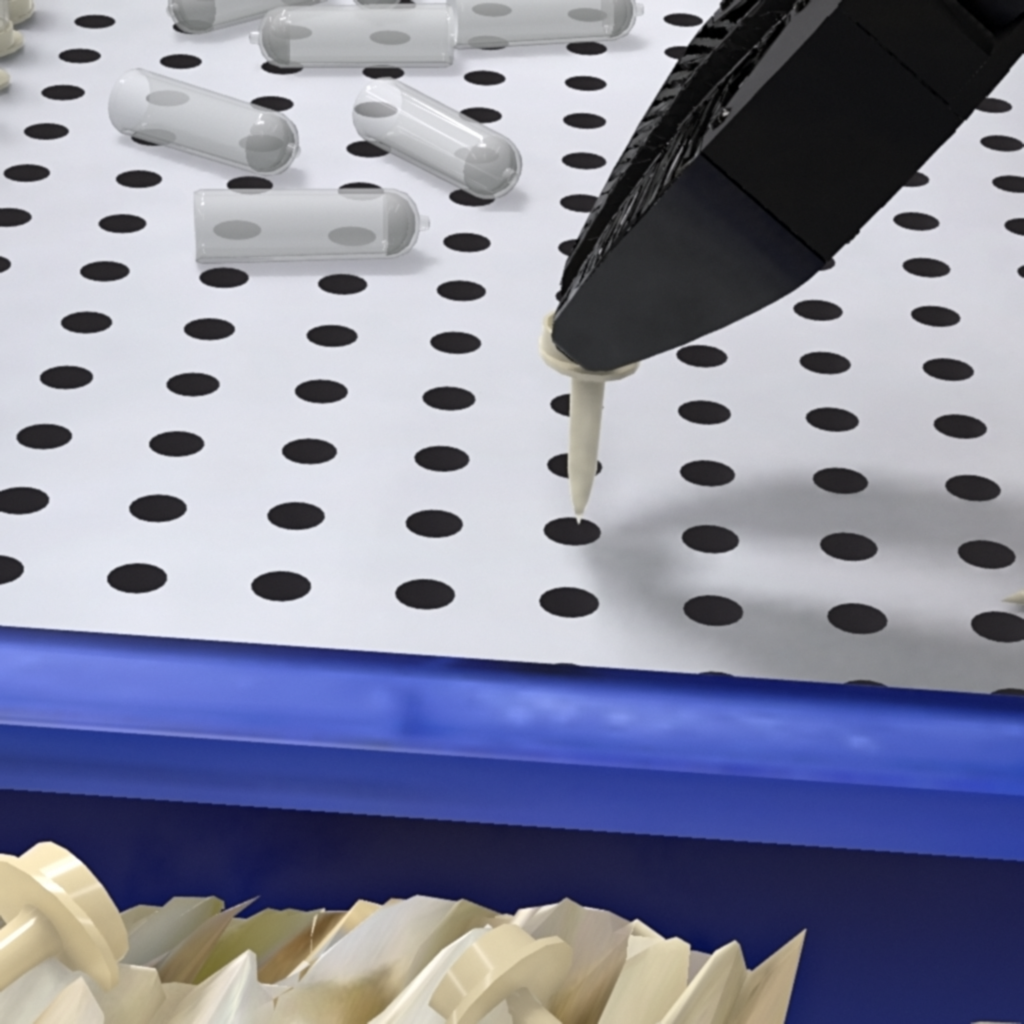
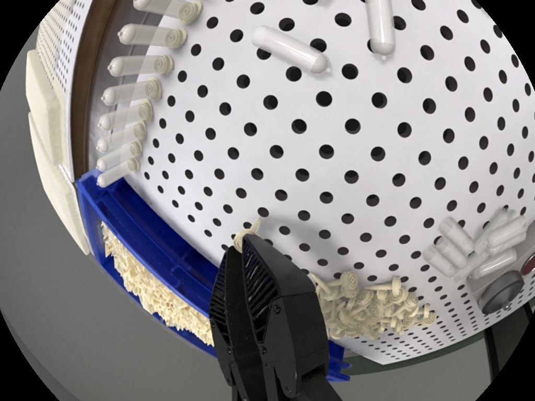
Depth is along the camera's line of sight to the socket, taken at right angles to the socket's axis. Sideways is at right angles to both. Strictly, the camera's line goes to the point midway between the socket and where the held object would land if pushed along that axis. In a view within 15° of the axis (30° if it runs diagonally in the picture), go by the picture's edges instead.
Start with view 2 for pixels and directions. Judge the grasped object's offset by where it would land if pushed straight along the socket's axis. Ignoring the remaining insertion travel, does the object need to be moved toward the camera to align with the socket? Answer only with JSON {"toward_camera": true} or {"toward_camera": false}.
{"toward_camera": true}

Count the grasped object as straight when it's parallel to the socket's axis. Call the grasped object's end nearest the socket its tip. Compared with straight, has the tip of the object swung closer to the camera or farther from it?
farther

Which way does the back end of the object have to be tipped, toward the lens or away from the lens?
Away from the lens

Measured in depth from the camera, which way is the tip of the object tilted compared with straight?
Away from the camera
